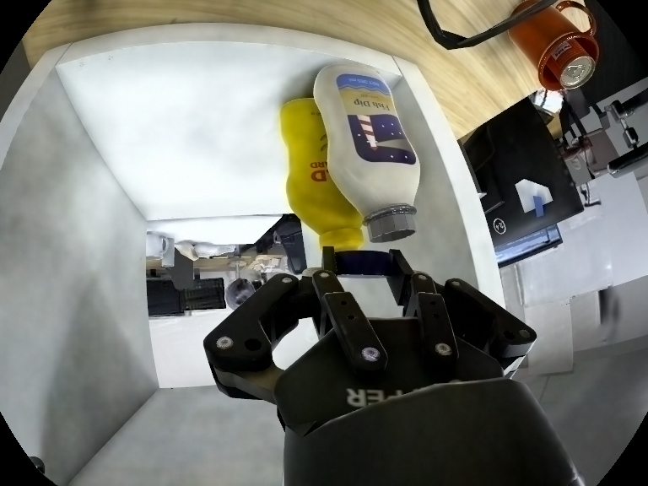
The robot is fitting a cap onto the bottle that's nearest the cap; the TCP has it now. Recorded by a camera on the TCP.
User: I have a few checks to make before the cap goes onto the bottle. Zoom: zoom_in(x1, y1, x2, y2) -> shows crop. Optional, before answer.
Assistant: zoom_in(230, 140, 430, 340)
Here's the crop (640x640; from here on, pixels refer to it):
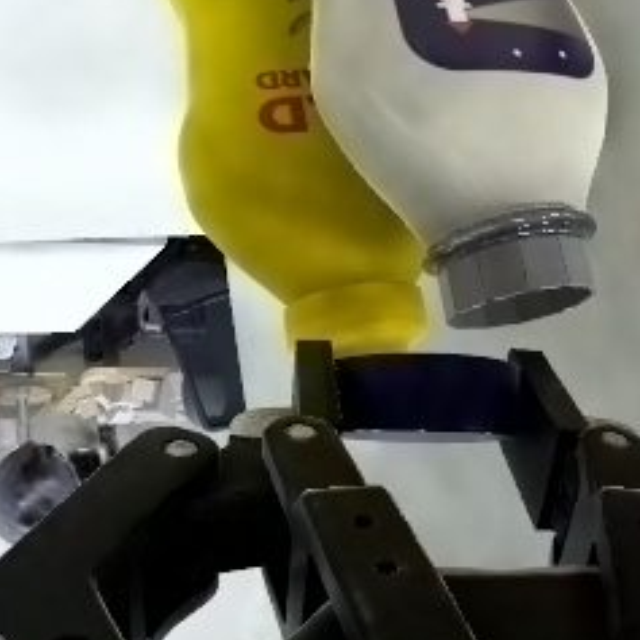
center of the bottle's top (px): [523, 309]
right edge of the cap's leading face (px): [519, 367]
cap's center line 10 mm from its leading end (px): [420, 416]
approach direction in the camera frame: [-0.16, -0.96, 0.23]
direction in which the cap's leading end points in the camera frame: [0.04, -0.98, 0.19]
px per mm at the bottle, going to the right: 4.5
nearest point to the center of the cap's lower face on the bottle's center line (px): [532, 352]
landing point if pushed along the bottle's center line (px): [412, 322]
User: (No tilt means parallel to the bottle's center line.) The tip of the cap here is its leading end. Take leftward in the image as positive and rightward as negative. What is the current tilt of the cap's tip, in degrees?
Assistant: -11.5°
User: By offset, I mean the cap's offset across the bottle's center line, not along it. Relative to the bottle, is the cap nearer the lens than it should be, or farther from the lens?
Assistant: Nearer
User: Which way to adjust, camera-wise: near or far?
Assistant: Far.
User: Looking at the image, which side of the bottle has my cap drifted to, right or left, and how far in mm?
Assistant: Left, 23.8 mm
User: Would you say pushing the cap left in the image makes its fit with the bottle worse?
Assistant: Yes
